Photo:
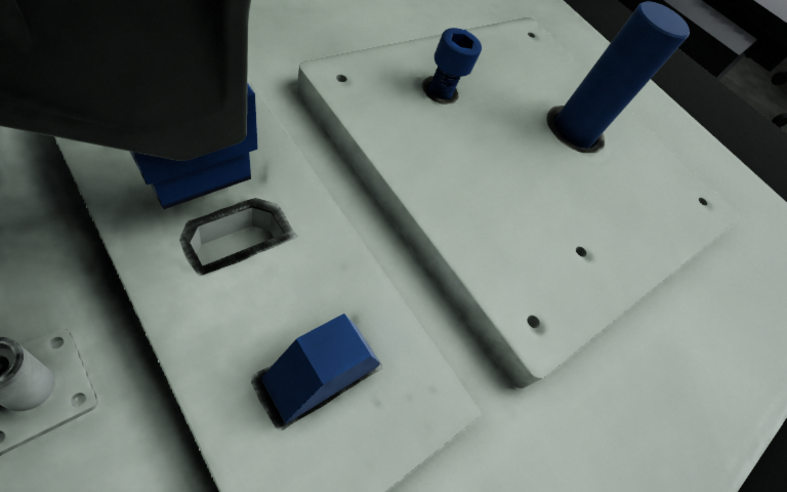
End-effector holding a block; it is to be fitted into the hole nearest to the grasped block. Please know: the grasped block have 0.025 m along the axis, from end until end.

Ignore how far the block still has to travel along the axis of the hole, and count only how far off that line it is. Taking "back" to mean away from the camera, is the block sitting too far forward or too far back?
too far back
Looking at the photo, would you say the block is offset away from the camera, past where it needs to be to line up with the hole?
Yes
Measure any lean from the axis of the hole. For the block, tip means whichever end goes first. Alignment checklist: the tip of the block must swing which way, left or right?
left
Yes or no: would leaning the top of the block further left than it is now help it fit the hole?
no
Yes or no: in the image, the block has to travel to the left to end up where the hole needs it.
No
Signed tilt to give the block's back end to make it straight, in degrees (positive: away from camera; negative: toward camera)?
+2°
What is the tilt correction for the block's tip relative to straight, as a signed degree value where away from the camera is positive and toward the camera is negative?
-2°
